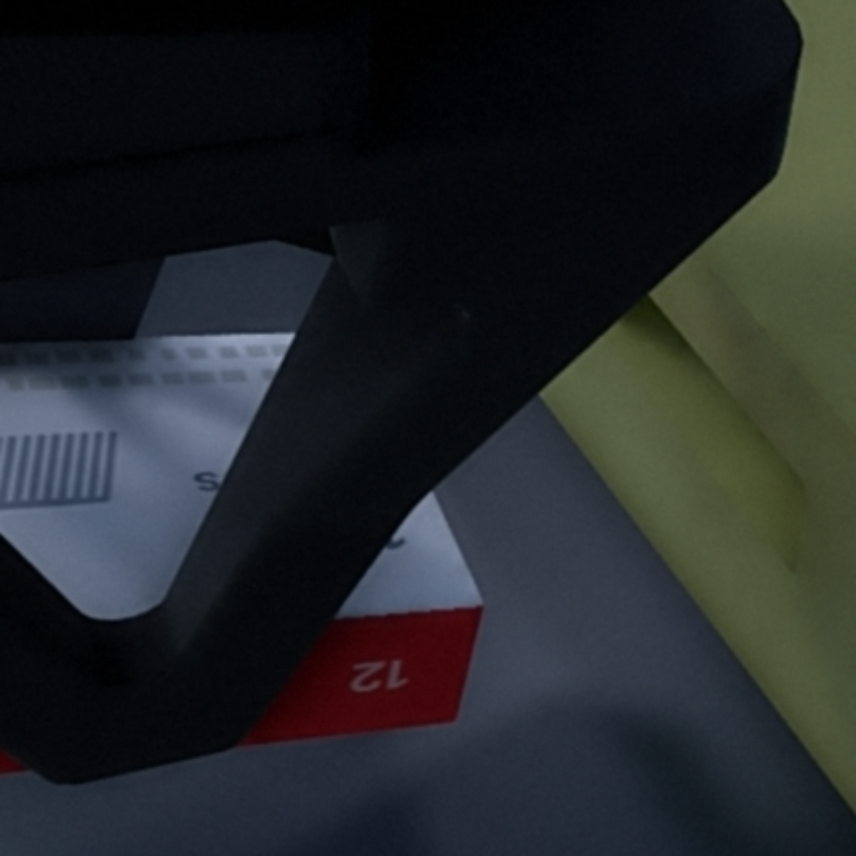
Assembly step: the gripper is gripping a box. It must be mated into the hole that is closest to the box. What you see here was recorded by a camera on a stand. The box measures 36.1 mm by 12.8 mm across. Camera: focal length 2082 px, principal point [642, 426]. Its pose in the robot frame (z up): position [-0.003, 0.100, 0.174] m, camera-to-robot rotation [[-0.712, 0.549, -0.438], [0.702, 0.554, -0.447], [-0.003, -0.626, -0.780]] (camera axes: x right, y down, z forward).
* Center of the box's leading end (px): [406, 516]
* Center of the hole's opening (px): [682, 386]
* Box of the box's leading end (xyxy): [339, 328, 487, 725]
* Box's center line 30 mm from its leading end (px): [36, 542]
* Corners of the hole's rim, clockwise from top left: [574, 204], [805, 483], [796, 578], [578, 305]
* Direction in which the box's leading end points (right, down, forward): [0.91, -0.05, 0.42]
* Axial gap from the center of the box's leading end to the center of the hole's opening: 27.2 mm
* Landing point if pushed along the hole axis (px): [682, 385]
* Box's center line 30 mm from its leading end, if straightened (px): [68, 678]
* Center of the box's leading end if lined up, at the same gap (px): [406, 518]
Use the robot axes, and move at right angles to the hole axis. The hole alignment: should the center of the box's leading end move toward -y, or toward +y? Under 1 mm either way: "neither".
neither
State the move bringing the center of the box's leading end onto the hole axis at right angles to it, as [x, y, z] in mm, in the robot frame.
[0.0, 0.0, -0.3]
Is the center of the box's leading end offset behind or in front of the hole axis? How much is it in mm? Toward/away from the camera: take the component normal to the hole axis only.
In front, 0.2 mm
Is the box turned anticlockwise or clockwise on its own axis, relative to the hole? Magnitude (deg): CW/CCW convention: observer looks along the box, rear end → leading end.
Anticlockwise, 8°
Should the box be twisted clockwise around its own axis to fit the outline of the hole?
Yes
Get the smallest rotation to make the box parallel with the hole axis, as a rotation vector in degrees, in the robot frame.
[4, 17, 13]
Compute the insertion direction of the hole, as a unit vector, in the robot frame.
[-0.97, 0.23, 0.00]
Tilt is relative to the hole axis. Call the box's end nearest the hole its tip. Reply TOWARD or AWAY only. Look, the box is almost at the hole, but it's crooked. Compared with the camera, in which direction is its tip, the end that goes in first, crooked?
AWAY
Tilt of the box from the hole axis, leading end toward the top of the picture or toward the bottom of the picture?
Down
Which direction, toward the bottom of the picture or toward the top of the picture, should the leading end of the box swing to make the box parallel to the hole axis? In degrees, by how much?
Up, 21°
